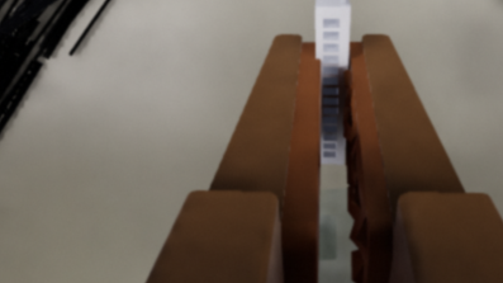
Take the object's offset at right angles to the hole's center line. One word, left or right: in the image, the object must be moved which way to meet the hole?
left

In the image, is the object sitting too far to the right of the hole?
Yes

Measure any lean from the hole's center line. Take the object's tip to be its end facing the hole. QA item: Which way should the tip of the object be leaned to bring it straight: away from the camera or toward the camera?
The tip should be leaned 18° toward the camera.

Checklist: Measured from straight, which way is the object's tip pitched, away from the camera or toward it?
The tip is pitched 18° away from the camera.

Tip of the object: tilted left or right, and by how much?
Left by 5°

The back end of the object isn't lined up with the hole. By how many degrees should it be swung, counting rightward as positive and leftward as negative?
-5°

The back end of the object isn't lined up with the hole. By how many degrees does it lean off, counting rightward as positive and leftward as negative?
+5°

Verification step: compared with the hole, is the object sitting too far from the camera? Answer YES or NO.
YES
